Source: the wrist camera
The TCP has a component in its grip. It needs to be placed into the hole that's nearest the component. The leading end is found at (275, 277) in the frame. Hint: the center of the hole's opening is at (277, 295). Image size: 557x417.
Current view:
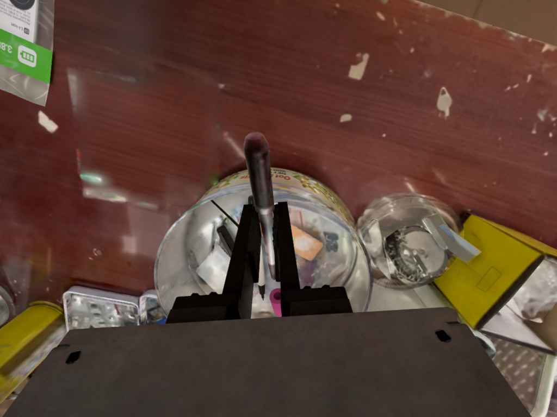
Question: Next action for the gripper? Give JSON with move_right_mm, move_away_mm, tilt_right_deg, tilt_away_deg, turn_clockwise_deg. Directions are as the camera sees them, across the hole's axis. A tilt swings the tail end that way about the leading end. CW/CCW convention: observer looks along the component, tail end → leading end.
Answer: {"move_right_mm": -2.2, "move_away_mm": -1.3, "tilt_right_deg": -3, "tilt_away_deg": 0, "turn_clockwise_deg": 0}
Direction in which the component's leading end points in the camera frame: [0.07, 0.71, 0.70]
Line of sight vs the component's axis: 30.5°
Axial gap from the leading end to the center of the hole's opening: 34.4 mm
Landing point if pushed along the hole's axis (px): (279, 294)
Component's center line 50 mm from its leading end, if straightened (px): (266, 244)
